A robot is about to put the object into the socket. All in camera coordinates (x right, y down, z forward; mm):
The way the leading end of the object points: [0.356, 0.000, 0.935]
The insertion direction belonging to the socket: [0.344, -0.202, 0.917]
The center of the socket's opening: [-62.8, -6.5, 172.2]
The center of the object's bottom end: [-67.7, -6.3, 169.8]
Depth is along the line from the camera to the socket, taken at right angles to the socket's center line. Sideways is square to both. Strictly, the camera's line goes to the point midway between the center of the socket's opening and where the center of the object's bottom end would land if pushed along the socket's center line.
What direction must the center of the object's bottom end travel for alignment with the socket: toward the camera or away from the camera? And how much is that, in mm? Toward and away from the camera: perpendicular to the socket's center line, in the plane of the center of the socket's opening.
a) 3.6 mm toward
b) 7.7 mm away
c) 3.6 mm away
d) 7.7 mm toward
a
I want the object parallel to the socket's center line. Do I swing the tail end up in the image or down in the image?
Down
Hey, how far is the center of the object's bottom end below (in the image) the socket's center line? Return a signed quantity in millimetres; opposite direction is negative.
-1.3
